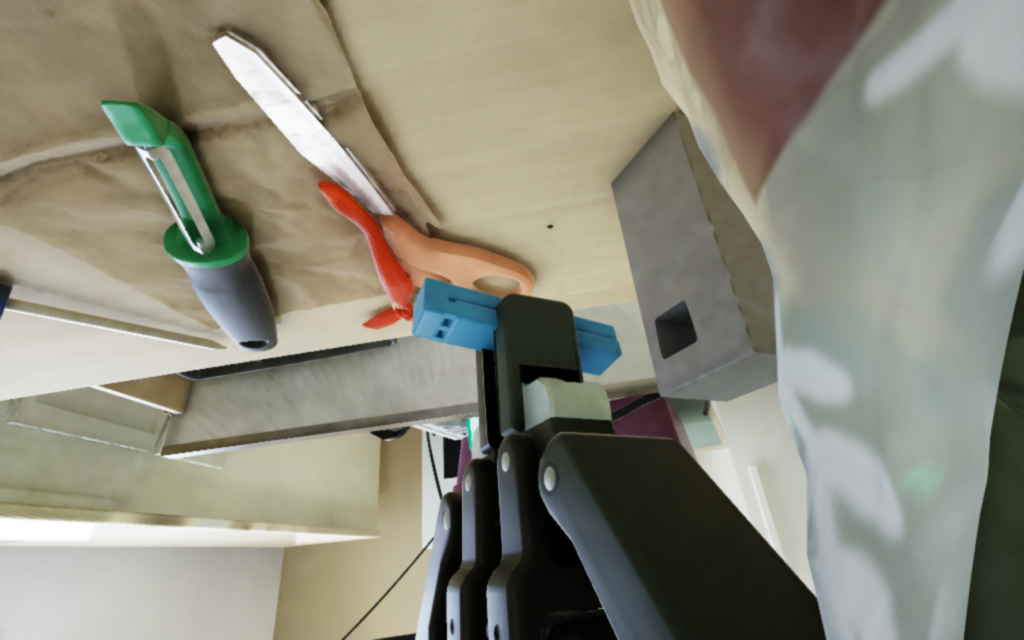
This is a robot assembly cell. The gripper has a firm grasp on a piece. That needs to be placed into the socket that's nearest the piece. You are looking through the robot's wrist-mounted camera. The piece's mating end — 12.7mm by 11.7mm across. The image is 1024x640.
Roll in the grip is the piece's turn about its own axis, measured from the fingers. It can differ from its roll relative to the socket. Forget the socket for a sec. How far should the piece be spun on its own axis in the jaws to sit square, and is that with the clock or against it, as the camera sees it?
11 degrees with the clock
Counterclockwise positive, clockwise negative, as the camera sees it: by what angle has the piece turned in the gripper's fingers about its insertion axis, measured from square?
11°
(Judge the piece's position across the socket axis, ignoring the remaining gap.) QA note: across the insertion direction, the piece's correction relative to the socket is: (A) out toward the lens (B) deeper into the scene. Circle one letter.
B
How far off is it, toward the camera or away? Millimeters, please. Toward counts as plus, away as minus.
+7 mm
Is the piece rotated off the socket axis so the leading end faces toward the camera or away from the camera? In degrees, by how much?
toward, 2°
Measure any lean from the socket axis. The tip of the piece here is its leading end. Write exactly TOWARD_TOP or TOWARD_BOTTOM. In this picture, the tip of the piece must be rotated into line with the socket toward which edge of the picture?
TOWARD_TOP
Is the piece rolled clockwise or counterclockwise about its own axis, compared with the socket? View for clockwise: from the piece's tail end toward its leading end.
counterclockwise
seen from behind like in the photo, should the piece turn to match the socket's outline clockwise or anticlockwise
clockwise
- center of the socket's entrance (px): x=674, y=330
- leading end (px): x=609, y=351
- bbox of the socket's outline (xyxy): [653, 298, 698, 360]
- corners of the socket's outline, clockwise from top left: x=653, y=320, x=685, y=298, x=698, y=341, x=662, y=360
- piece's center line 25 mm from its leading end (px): x=536, y=335
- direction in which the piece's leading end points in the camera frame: [0.91, 0.21, 0.37]
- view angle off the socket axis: 47°
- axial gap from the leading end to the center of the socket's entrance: 31 mm
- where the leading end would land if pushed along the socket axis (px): x=685, y=360
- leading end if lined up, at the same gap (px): x=600, y=318
